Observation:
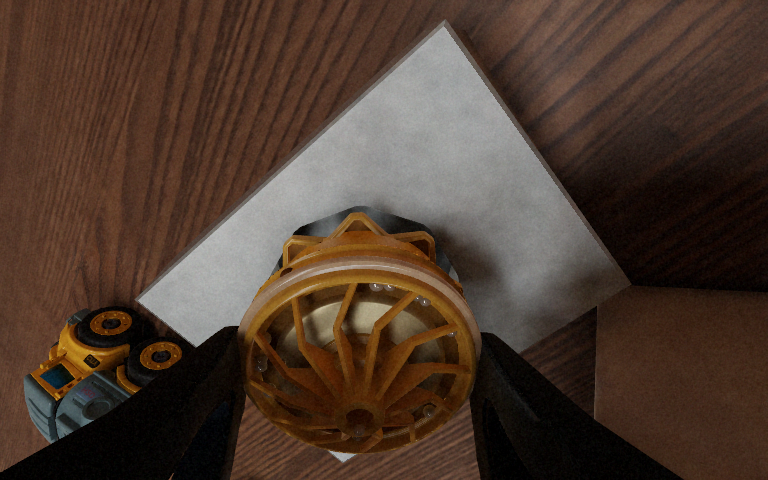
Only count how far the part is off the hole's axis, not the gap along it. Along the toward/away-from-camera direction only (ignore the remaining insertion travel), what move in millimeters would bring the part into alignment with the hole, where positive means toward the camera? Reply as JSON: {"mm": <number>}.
{"mm": -2}
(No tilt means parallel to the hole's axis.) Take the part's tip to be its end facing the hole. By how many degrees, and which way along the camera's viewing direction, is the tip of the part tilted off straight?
3° toward the camera
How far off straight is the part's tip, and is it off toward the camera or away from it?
3°, toward the camera
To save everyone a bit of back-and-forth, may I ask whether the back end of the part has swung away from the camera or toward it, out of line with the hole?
Away
